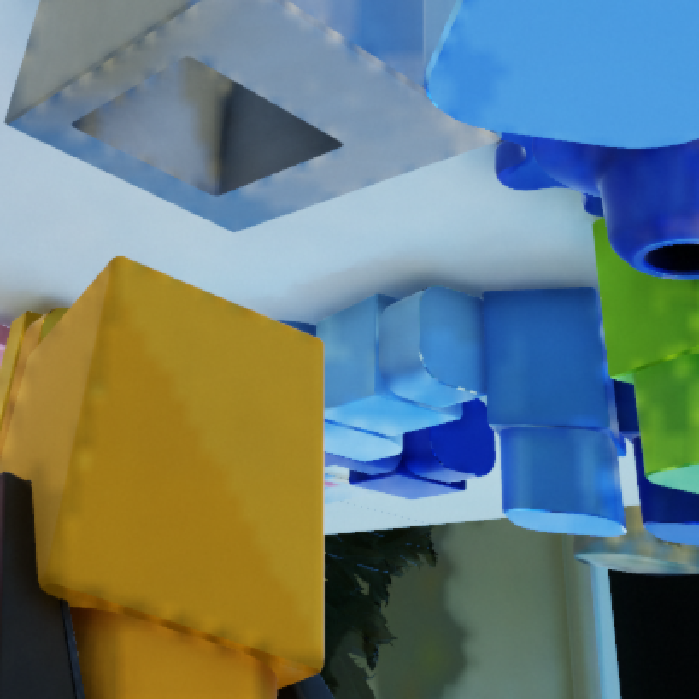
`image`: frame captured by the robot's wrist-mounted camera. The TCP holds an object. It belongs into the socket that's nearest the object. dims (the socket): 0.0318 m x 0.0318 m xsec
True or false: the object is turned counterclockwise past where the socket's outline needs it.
True
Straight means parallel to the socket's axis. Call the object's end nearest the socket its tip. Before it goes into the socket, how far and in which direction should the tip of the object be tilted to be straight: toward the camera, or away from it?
15° toward the camera
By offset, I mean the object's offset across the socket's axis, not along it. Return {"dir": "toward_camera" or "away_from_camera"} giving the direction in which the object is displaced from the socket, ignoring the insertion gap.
{"dir": "toward_camera"}
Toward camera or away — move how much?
1.9 mm away from the camera.
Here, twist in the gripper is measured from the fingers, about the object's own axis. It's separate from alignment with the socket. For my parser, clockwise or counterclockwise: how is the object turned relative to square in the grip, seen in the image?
counterclockwise
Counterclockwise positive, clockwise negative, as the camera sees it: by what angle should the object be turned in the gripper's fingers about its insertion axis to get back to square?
-10°
